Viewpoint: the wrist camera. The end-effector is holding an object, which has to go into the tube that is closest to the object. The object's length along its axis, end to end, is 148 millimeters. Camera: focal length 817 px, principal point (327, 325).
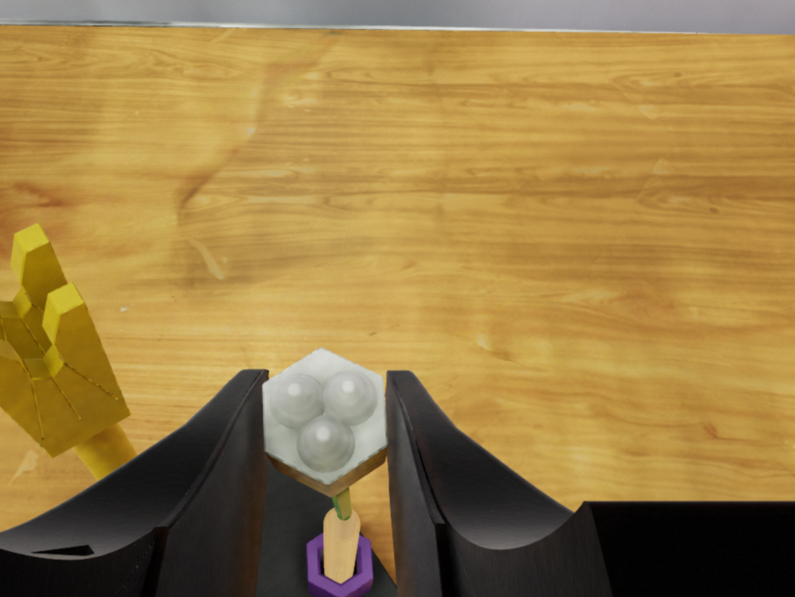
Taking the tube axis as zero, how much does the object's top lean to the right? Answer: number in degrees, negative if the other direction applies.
-2
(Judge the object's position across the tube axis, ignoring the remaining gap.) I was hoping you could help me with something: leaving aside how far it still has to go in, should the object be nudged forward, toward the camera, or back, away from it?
back
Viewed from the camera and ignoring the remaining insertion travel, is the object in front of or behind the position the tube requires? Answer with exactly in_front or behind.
in_front
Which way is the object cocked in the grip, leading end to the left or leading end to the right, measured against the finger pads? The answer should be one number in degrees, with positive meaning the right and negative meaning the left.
0
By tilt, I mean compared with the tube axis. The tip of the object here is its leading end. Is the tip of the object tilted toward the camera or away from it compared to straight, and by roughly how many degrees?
Away from the camera, 10°
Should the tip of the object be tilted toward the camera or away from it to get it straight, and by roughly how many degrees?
Toward the camera, 10°
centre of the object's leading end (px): (344, 513)
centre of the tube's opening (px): (341, 523)
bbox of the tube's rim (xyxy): [326, 508, 357, 539]
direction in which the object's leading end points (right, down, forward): [0.04, 0.33, 0.94]
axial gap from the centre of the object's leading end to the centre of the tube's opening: 20.9 mm
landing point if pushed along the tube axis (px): (342, 531)
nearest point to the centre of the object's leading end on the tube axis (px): (343, 506)
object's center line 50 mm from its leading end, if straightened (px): (348, 460)
